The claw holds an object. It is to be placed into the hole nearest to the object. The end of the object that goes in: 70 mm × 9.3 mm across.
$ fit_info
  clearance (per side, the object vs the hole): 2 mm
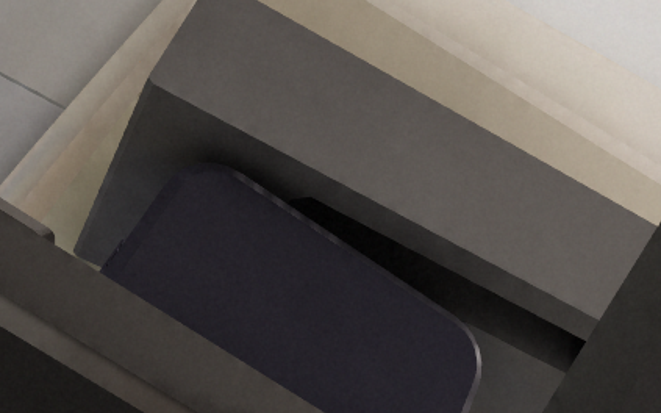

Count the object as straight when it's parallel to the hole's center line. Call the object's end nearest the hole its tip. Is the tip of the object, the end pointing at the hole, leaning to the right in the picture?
Yes
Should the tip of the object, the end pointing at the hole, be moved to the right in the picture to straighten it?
No
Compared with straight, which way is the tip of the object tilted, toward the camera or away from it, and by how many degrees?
Toward the camera, 9°
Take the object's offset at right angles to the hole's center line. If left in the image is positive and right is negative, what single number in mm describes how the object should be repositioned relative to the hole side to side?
-21.8 mm
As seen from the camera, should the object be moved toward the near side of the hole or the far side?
far
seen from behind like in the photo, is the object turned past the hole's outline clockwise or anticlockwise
clockwise
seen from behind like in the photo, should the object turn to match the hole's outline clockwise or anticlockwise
anticlockwise
